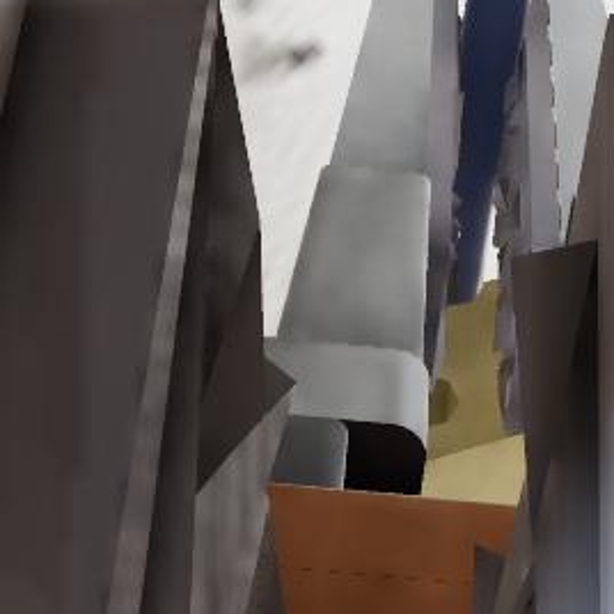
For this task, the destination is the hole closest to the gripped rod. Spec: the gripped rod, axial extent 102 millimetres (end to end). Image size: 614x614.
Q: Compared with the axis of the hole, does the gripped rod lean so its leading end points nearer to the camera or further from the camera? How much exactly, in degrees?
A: 0 degrees
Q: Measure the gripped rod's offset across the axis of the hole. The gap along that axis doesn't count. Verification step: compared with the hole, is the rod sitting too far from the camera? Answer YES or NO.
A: YES
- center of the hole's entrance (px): (421, 401)
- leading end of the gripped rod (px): (451, 284)
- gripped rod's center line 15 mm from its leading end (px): (474, 144)
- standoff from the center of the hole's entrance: 9.4 mm
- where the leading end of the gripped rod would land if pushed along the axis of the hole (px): (448, 367)
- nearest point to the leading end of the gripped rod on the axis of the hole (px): (424, 317)
